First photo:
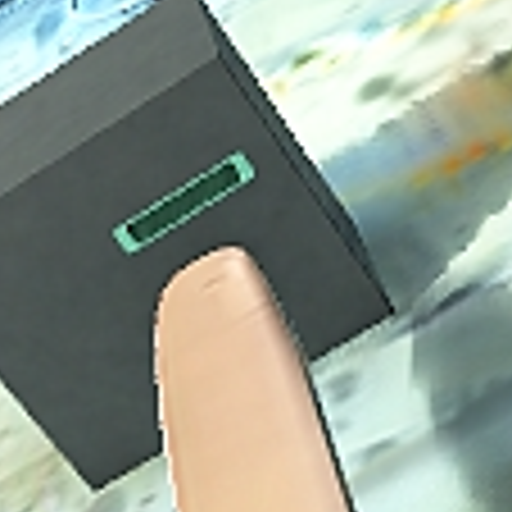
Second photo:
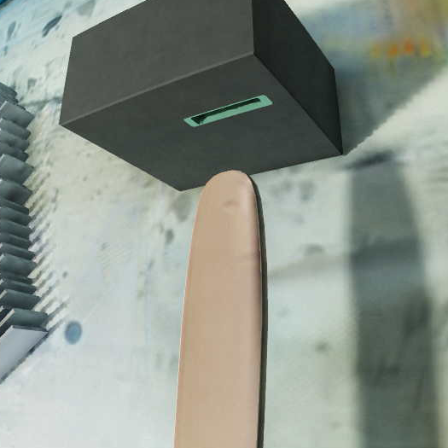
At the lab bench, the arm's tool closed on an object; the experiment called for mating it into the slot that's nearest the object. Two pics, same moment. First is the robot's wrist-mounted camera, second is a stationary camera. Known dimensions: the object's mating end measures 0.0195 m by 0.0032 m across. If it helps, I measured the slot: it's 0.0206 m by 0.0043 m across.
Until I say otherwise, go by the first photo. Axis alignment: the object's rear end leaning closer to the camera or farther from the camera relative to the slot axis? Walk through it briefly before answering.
If it were straight, the object would be seen about 31° from end-on
It's seen about 27° from end-on
Its rear end leans 31 - 27 = 4° closer to the camera, so its leading end points farther from the camera
=> closer

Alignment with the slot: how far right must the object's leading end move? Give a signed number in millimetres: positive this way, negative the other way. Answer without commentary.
-0.1

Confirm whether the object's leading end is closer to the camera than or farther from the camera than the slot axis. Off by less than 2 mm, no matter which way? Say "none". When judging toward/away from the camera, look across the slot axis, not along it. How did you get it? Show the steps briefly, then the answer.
The first photo: leading end at [203, 267], slot at [184, 203]
The second photo: leading end at [229, 174], slot at [226, 111]
Let g be the gap along the axis, d the offset away from the first photo's camera, and s the offset to the right in the first photo
s ≈ 0.1 mm
In the first photo it looks 10.3 mm out along the axis: 0.48 g + 0.88 d = 10.3
In the second photo it looks 15.8 mm out along the axis: 0.86 g + 0.5 d - 0.12 s = 15.8
Solving: g = 17.0 mm, d = 2.5 mm
=> farther

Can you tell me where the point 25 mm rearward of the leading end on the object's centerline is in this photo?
[223, 346]

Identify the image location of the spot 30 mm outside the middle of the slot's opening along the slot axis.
[211, 297]

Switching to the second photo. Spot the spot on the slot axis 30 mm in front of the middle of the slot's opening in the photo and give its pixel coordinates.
[226, 219]

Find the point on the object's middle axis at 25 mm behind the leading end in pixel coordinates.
[226, 268]

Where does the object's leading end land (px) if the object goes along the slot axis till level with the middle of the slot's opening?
[229, 116]

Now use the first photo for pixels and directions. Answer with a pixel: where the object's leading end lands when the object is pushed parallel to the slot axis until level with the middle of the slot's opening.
[188, 216]
